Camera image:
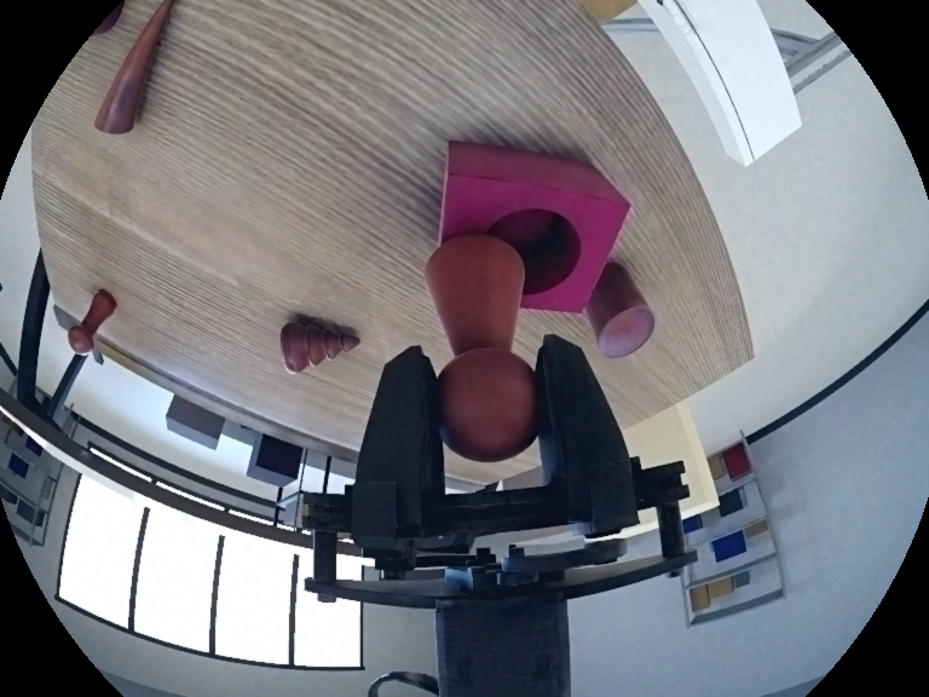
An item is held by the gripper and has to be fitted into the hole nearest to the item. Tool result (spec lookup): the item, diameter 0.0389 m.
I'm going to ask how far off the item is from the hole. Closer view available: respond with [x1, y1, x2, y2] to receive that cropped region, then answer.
[240, 120, 680, 560]
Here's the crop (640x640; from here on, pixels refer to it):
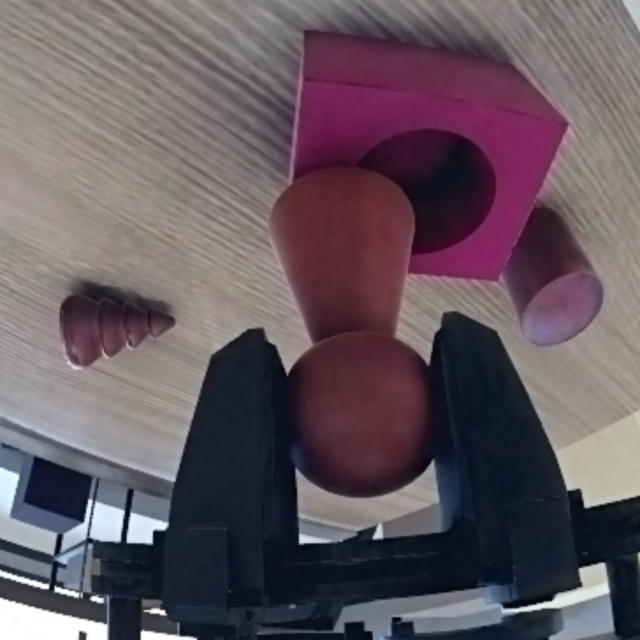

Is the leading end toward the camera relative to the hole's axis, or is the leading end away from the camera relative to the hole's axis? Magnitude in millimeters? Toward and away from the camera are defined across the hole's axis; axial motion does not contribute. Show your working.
Leading end at (341, 226), hole at (422, 197)
Gap along the axis ≈ 2.5 mm
Pushed straight in, it lands at (341, 220)
Its miss has a component of 8.1 px away from the camera
Scale that way ≈ 2.98 px/mm
Offset = 8.1 / 2.98 = 2.7 mm
Answer: away, 2.7 mm

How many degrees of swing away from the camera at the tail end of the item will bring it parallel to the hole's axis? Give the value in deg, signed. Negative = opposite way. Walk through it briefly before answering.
Leading end at (341, 226)
50 mm back along its center line: (356, 386)
If it were straight, that would be at (355, 384)
The difference has a component of 2.4 px away from the camera
At about 2.82 px/mm, that's 2.4 / 2.82 = 0.9 mm
Its tail end leans asin(0.9 / 50) = 1° that way, so its leading end points toward the camera
Answer: -1

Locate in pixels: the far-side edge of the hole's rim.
(429, 253)

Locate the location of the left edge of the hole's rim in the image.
(347, 211)

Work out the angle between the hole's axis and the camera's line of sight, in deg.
36°

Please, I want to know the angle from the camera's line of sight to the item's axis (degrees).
39°

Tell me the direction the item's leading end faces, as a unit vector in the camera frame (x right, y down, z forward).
[-0.04, -0.78, 0.63]

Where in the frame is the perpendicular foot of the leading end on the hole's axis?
(424, 202)
